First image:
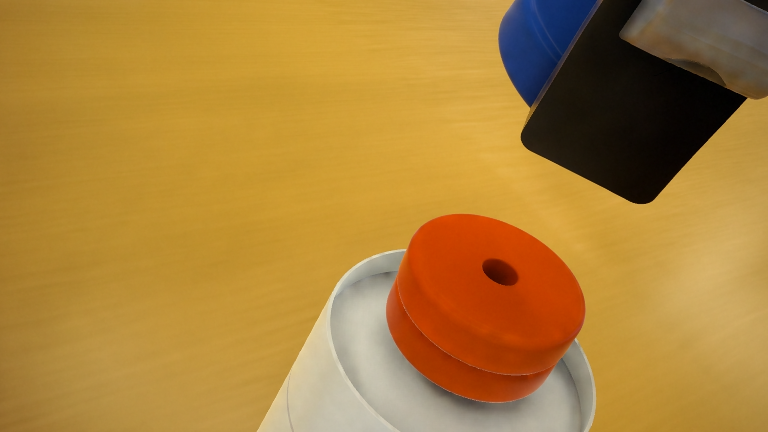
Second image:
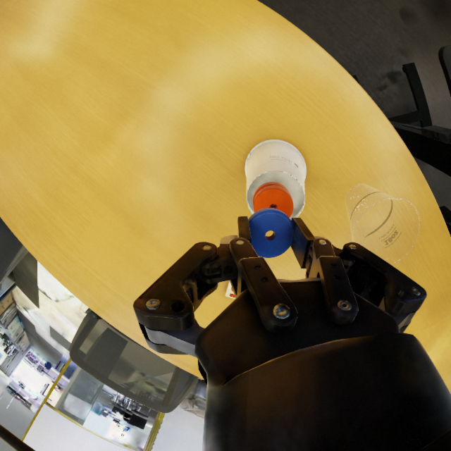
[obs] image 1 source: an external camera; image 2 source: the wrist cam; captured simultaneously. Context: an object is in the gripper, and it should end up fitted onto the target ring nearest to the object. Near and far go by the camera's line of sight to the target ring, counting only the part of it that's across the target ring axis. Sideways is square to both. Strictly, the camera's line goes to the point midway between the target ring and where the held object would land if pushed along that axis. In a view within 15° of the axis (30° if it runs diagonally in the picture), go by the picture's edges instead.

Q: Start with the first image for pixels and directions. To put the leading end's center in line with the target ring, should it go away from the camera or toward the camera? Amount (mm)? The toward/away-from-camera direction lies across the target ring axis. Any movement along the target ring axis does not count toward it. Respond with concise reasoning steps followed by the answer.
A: The first image: leading end at (589, 86), target ring at (500, 271)
The second image: leading end at (268, 231), target ring at (273, 207)
Let g be the gap along the axis, d the offset away from the first image's camera, and s the offset to the right in the first image
s ≈ -1.8 mm
In the first image it looks 34.5 mm out along the axis: 0.81 g + 0.58 d = 34.5
In the second image it looks -3.3 mm across the axis (right is positive): -0.98 d + 0.21 s = -3.3
Solving: g = 40.5 mm, d = 3.0 mm
Answer: toward, 3.0 mm
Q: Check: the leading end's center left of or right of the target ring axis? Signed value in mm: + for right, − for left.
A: -1.8
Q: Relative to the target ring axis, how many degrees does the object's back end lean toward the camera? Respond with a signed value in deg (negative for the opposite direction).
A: 9
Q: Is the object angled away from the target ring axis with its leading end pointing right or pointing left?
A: left
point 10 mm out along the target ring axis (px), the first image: (521, 233)
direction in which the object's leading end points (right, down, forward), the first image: [-0.42, 0.55, 0.72]
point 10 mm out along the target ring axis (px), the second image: (273, 212)
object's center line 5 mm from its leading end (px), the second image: (269, 233)
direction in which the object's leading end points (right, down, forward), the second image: [0.01, -0.31, 0.95]
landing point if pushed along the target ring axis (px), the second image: (269, 208)
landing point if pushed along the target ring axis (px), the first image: (497, 259)
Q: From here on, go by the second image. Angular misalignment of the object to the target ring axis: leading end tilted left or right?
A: left
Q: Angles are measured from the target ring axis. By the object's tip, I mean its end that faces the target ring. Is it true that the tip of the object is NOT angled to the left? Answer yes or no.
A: no
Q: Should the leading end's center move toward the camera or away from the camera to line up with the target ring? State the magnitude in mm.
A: toward, 1.1 mm
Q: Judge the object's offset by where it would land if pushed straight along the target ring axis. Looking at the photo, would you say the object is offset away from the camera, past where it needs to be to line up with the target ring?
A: Yes
